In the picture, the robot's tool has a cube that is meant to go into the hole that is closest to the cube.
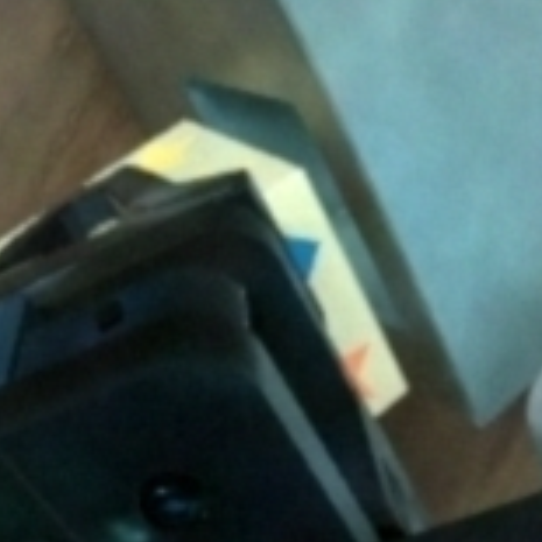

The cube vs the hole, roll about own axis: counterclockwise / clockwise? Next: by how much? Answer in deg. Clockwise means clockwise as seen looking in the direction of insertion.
0.8° clockwise
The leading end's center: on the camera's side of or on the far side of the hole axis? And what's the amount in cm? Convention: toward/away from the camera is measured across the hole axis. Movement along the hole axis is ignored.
Hard to tell from this view: somewhere between 0.50 cm to the camera's side and 0.50 cm to the far side. I'd look again from closer, or from another side.
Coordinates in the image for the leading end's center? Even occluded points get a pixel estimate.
[293, 247]
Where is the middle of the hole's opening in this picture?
[286, 197]
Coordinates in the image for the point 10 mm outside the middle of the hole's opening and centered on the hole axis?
[245, 226]
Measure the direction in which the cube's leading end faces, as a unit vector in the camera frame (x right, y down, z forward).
[0.80, -0.55, 0.23]
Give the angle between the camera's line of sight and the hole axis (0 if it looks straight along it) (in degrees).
73.1
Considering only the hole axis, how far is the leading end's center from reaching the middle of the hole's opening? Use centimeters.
0.55 cm
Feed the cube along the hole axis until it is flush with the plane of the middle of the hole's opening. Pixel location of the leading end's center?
[316, 230]
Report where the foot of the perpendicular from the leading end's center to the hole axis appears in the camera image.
[263, 213]
